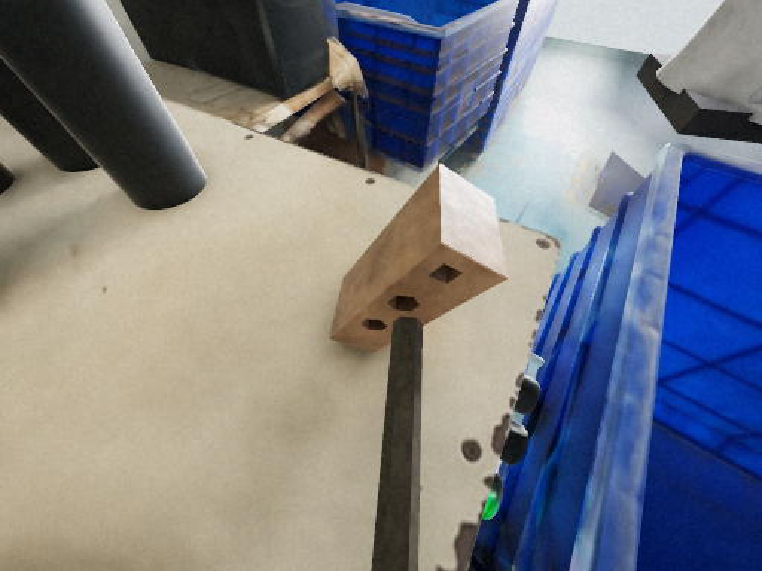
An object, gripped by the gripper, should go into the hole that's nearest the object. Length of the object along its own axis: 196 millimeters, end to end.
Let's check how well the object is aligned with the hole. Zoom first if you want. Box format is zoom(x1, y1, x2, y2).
zoom(330, 210, 530, 410)
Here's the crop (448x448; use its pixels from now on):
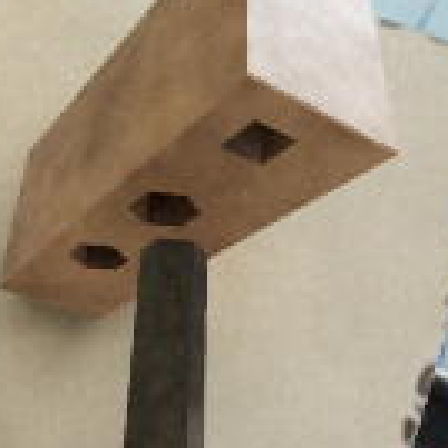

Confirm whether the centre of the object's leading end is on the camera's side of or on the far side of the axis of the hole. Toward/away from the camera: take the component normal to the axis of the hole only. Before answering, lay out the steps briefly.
Leading end at x=174, y=253, hole at x=164, y=210
Gap along the axis ≈ 12.5 mm
Pushed straight in, it lands at x=178, y=185
Its miss has a component of 25.7 px towards the camera
Scale that way ≈ 3.14 px/mm
Offset = 25.7 / 3.14 = 8.2 mm
Answer: camera's side

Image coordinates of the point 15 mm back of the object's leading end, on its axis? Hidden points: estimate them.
x=169, y=349

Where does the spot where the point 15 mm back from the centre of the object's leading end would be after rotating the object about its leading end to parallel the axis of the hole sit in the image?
x=168, y=349
